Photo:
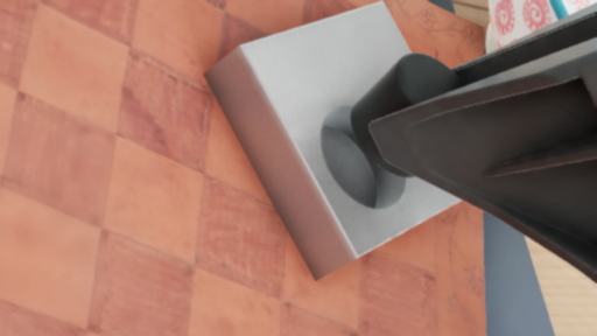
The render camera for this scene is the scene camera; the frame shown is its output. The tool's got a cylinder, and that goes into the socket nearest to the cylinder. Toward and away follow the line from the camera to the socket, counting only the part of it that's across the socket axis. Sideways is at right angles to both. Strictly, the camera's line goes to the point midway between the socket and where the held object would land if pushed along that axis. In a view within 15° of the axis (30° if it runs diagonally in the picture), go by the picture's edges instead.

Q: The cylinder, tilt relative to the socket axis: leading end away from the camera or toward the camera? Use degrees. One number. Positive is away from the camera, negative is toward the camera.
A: -4

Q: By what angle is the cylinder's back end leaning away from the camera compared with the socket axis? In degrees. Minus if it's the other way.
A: +4

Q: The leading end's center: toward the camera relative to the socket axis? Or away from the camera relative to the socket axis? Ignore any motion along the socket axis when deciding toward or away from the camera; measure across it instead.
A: Away

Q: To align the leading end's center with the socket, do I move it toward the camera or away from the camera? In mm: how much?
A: Toward, 9.3 mm

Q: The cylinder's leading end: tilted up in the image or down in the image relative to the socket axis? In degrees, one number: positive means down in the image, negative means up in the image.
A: +9

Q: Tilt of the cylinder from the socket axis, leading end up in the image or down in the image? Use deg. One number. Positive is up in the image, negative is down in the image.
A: -9

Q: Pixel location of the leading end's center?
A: (388, 138)

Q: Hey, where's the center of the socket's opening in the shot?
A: (364, 156)

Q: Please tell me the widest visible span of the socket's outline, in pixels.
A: 113 px

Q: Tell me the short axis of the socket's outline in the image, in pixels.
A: 72 px

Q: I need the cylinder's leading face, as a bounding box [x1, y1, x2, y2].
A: [349, 99, 425, 178]

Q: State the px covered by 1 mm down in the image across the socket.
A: 3.4

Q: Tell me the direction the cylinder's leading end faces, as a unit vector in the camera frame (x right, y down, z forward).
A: [-0.57, 0.56, 0.60]

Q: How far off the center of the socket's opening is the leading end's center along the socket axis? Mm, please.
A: 4.0 mm

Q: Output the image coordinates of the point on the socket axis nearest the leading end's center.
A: (373, 151)

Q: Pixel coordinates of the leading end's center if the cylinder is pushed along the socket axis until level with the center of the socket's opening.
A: (379, 143)
